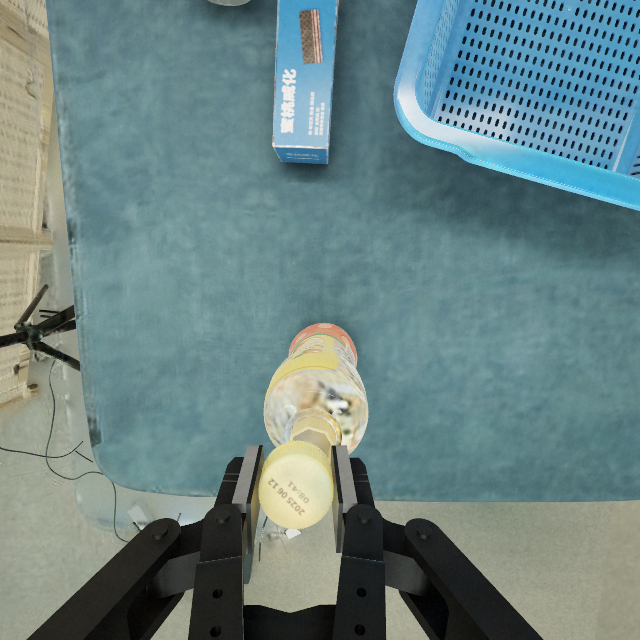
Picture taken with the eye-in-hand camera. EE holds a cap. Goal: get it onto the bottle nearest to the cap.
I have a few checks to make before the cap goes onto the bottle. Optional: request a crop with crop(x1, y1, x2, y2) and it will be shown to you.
crop(230, 360, 380, 510)
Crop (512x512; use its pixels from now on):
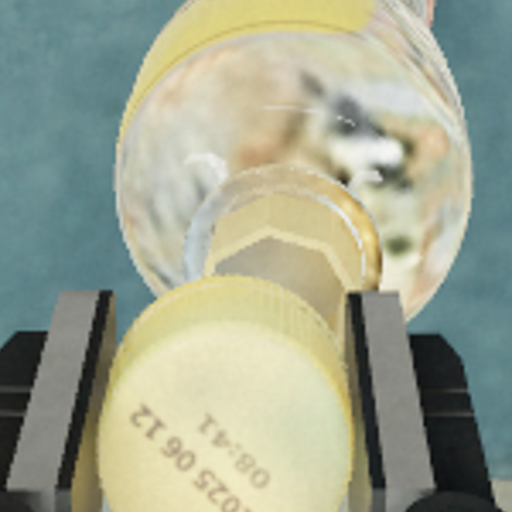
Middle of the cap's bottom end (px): (229, 393)
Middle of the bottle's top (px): (276, 307)
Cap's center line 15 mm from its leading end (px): (225, 447)
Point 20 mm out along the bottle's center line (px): (267, 379)
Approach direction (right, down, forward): [0.04, -0.15, 0.99]
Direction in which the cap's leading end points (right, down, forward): [-0.03, -0.01, 1.00]
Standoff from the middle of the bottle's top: 28.0 mm
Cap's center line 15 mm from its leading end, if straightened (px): (216, 464)
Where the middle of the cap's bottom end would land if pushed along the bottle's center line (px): (247, 290)

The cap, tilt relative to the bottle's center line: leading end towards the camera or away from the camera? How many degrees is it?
Away, 8.6 degrees

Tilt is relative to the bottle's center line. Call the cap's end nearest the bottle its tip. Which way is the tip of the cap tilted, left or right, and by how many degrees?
Left, 3.1 degrees

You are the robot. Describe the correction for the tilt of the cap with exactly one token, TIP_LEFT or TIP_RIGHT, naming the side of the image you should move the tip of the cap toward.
TIP_RIGHT

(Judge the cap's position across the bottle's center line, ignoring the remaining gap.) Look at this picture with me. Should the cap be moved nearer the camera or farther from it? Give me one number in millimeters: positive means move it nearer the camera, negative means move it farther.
-1.9 mm

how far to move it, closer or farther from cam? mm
farther, 1.9 mm
